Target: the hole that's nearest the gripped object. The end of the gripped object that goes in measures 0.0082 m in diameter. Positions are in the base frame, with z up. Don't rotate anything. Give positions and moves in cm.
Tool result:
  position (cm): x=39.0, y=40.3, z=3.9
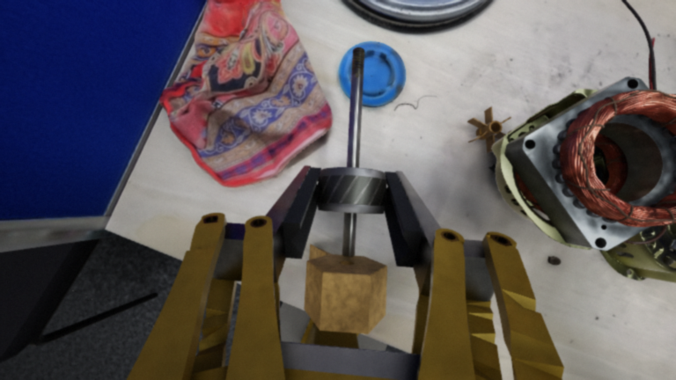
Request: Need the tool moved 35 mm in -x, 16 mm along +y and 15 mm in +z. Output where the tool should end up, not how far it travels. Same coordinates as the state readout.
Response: x=35.5, y=41.9, z=5.4
